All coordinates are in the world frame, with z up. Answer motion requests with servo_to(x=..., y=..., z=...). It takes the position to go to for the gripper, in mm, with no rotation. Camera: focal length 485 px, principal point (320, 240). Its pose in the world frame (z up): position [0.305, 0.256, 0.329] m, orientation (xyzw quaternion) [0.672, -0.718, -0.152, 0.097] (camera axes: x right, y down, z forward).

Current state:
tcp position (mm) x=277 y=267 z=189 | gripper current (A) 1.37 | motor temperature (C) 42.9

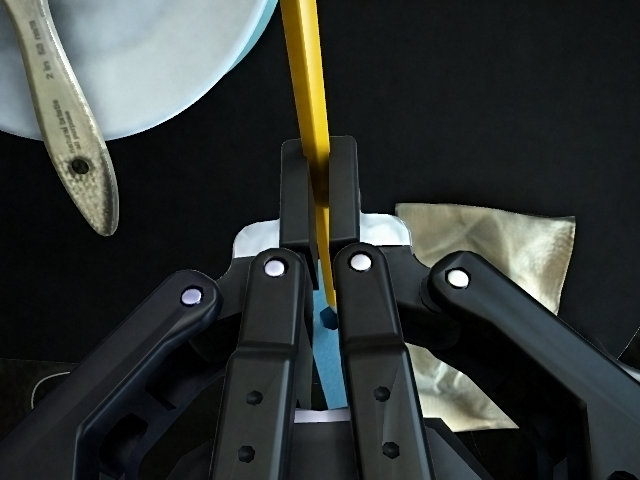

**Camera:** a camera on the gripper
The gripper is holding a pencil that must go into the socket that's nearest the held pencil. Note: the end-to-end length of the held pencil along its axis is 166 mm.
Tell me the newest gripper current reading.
1.37 A
